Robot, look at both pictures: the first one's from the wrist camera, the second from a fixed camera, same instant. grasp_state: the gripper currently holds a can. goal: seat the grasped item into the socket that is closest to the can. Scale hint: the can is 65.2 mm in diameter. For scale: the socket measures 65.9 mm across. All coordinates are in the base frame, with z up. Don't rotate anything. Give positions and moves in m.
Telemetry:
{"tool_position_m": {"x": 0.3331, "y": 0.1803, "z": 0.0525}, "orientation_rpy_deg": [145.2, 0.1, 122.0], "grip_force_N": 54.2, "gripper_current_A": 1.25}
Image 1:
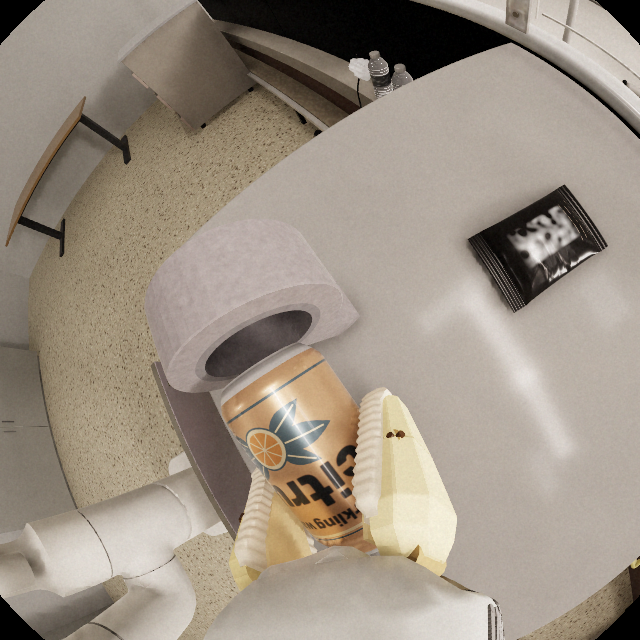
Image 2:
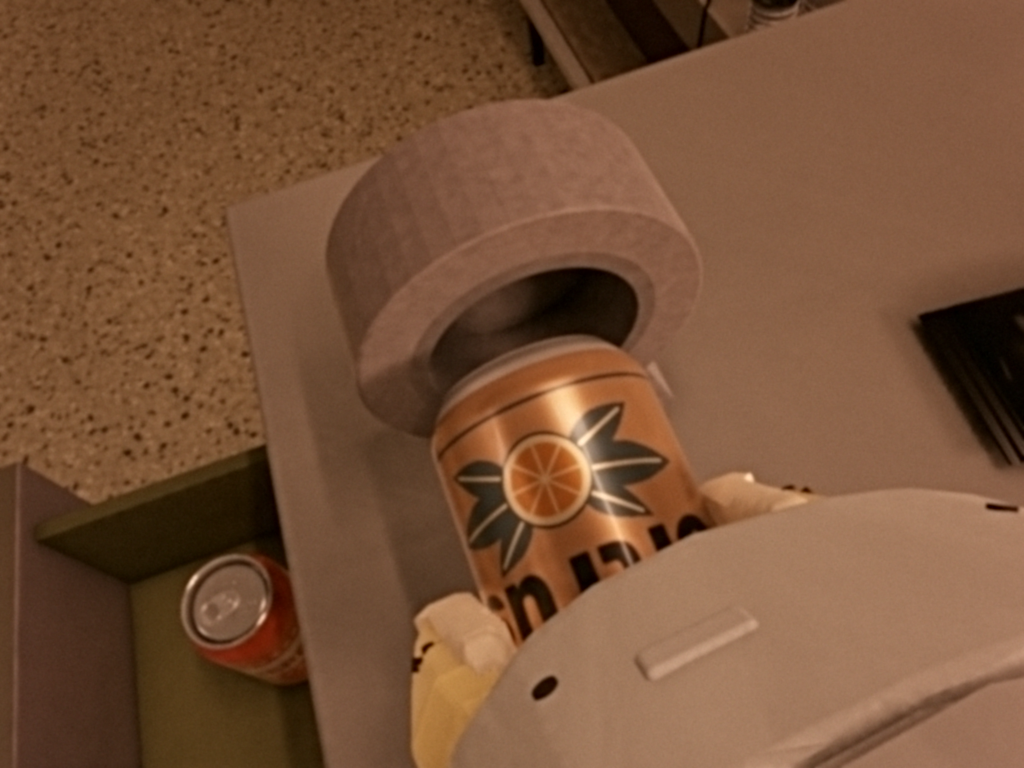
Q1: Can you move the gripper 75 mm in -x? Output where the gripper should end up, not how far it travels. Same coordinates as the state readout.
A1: {"x": 0.2581, "y": 0.1803, "z": 0.0525}
